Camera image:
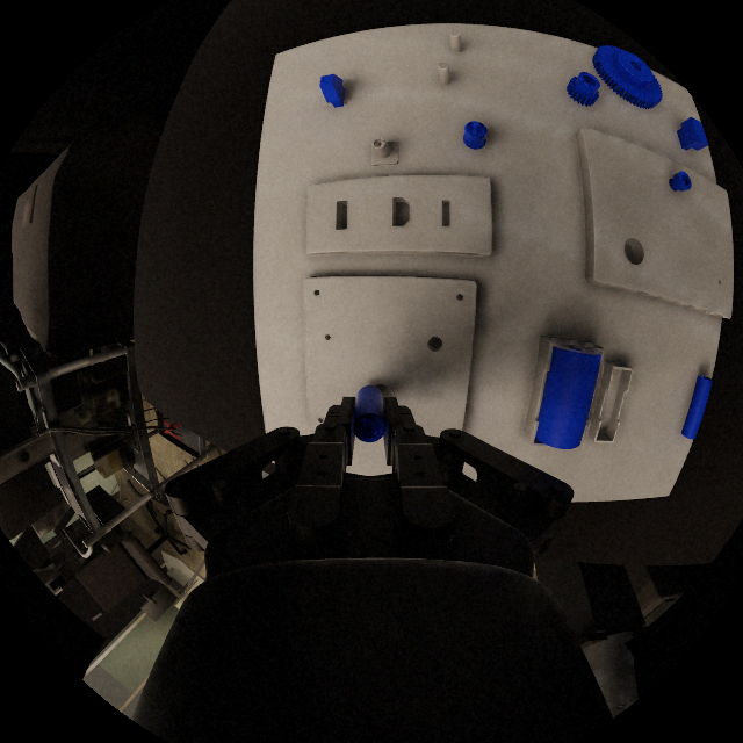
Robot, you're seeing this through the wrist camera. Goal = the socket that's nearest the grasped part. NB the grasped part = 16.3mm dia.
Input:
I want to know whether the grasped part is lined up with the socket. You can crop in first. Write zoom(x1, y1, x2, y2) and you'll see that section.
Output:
zoom(280, 340, 410, 470)
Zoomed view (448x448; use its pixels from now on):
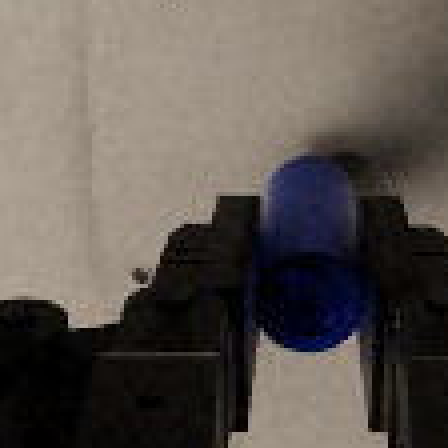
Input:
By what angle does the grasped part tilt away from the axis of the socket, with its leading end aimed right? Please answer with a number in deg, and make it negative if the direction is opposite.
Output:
-15
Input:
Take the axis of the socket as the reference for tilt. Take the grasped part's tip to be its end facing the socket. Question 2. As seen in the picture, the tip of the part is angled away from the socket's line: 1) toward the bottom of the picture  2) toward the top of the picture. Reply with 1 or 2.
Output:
1
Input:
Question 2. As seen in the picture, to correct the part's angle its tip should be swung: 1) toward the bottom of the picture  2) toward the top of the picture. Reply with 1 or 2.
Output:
2
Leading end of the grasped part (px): [310, 195]
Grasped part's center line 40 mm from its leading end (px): [308, 280]
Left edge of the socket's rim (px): [306, 192]
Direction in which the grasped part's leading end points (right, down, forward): [0.00, -0.24, 0.97]
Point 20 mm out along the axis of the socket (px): [323, 236]
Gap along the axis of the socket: 2.9 mm
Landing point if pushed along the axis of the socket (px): [314, 190]
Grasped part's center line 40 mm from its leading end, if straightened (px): [241, 285]
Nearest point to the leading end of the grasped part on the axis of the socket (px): [346, 201]
